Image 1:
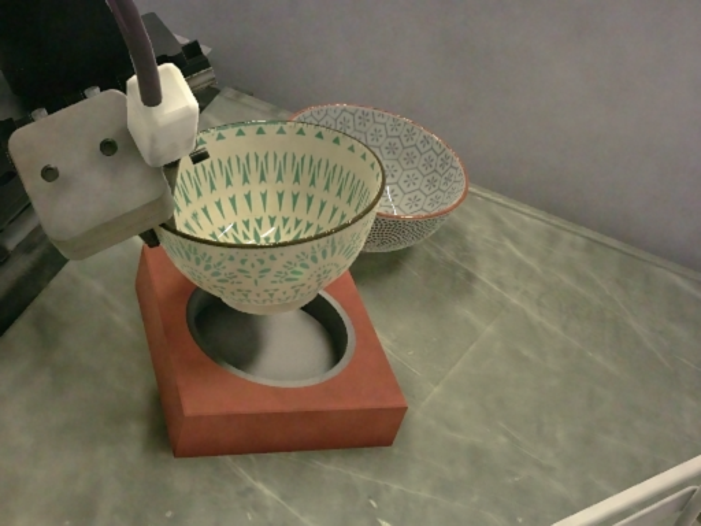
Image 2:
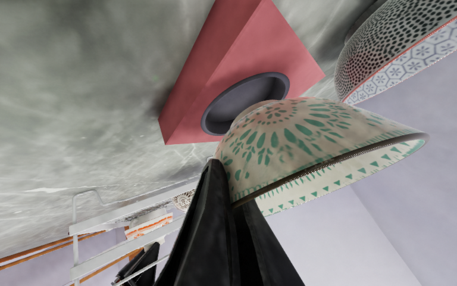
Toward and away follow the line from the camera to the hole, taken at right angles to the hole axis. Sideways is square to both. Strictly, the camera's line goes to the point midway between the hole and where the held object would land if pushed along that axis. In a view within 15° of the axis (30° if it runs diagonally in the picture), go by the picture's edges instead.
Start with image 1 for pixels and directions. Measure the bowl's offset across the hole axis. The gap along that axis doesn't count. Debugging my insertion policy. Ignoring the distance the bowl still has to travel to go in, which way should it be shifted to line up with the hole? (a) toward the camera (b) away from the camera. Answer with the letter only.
a

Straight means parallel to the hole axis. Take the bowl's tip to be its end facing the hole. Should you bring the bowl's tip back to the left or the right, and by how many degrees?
The left, 16.2°

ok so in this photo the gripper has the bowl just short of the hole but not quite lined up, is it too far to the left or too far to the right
too far to the left
